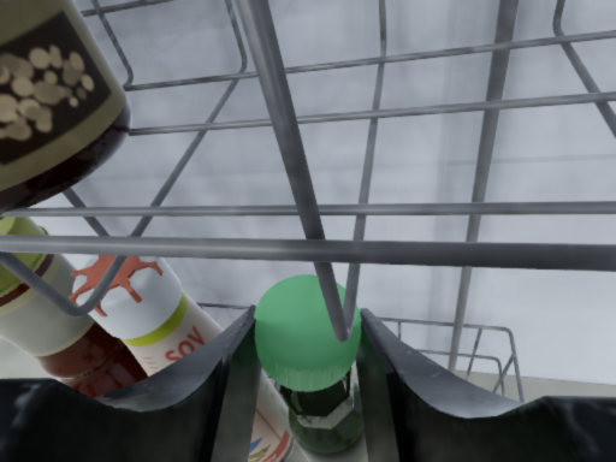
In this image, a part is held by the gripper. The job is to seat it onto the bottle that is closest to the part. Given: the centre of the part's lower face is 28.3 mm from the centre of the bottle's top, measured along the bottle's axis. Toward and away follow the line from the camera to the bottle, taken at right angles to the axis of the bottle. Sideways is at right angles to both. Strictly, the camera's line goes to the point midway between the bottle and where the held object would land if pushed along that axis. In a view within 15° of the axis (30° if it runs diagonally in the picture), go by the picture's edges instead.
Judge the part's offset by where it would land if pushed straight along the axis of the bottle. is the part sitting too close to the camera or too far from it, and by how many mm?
too far from the camera, 1.1 mm
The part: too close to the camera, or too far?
Too far
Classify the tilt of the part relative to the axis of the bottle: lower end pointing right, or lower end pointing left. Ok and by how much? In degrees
Left, 10°
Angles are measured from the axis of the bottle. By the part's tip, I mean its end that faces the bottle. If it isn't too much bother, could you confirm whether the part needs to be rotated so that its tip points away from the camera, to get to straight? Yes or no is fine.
No
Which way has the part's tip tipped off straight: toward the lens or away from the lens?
Away from the lens, by 5°.
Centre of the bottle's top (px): [315, 378]
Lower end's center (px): [307, 341]
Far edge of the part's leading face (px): [290, 301]
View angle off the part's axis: 28°
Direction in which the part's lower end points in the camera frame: [-0.01, 0.70, 0.72]
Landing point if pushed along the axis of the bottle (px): [320, 374]
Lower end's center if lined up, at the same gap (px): [302, 346]
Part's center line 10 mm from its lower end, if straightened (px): [301, 327]
